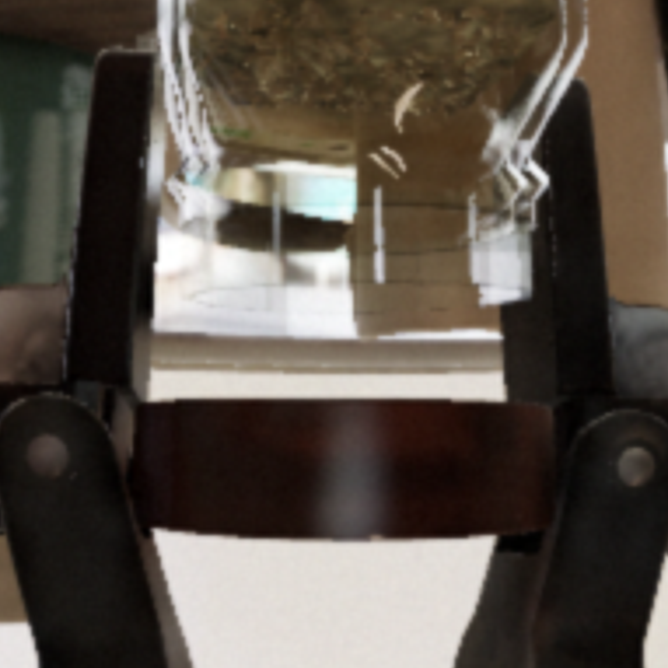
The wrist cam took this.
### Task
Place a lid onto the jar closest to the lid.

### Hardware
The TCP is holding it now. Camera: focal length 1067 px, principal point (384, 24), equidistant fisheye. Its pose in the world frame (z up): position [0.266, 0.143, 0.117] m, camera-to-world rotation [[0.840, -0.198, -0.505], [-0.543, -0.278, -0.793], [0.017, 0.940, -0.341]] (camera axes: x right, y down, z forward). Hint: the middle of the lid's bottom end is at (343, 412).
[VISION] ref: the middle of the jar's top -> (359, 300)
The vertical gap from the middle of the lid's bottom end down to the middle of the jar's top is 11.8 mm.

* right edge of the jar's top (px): (534, 296)
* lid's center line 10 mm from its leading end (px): (343, 507)
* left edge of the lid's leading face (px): (136, 406)
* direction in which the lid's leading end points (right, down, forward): [0.00, -0.91, 0.41]
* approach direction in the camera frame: [-0.02, -0.94, 0.34]
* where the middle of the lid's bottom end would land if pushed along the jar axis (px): (341, 299)
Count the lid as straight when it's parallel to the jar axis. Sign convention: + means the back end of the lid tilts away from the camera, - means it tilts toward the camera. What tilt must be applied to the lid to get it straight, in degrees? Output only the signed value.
+4
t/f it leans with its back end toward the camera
true
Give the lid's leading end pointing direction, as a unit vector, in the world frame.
[-0.03, -0.07, -1.00]
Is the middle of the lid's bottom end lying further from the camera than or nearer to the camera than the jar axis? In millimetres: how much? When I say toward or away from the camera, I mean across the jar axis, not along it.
Unclear from this view: probably between 14 mm nearer and 4 mm further. A closer look or another angle would help.
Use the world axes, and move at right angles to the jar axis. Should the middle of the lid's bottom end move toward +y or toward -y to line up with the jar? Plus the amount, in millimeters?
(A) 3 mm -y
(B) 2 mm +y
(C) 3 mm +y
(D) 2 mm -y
D
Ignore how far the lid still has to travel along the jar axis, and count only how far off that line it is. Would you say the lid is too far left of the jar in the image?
Yes
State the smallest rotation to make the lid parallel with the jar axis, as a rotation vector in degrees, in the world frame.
[4, -2, 0]
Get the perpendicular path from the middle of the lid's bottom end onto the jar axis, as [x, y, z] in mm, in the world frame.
[1.1, -1.6, 0.0]
